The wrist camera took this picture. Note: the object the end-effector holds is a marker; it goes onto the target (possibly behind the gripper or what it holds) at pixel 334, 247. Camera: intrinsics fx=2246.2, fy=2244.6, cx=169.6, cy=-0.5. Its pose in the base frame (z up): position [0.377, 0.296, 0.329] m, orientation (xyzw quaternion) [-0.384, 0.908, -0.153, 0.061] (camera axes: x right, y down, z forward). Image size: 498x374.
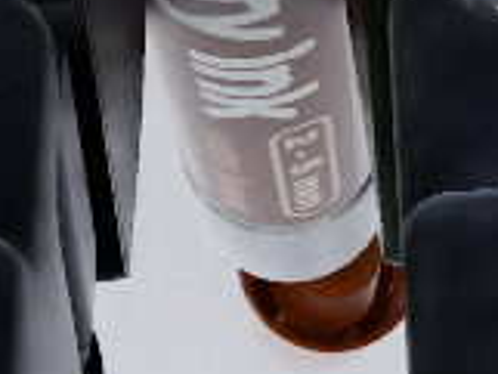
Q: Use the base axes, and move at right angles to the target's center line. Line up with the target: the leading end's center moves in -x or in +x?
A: -x
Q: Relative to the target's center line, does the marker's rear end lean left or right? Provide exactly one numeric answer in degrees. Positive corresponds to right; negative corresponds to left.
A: -7
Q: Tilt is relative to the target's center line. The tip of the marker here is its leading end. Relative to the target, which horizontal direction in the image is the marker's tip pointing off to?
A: Right
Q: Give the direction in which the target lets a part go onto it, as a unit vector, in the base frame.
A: [0.00, 0.00, -1.00]
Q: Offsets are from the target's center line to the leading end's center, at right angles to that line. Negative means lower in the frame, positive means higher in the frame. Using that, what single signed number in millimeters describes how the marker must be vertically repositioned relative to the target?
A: -5.0 mm
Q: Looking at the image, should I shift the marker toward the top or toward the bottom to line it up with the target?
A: Shift it toward the bottom of the image.
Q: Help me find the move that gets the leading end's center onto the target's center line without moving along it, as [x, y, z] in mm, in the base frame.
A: [-6.5, 0.6, 0.0]
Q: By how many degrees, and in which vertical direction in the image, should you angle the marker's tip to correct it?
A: 3° up
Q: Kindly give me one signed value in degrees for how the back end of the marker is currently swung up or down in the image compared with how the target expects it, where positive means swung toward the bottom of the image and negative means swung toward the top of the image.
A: -3°
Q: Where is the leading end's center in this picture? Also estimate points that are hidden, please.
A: (290, 190)
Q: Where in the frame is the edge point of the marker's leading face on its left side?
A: (196, 194)
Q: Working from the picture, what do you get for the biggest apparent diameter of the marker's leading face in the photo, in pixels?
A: 190
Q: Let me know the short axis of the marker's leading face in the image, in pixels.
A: 181
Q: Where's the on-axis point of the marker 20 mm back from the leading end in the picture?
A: (277, 121)
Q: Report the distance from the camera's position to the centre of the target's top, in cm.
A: 21.4 cm
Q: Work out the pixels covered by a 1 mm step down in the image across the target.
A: 10.4
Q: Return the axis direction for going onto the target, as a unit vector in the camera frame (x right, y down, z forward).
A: [-0.01, 0.32, 0.95]
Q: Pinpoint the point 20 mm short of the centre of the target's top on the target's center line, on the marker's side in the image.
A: (352, 196)
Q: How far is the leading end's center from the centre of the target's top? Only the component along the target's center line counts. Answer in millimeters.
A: Can't tell exactly when looking along the axis: probably 0 to 19 mm. A look from the side would help.
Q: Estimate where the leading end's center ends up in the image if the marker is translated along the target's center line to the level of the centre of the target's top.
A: (289, 195)
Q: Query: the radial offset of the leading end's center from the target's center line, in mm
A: 6.5
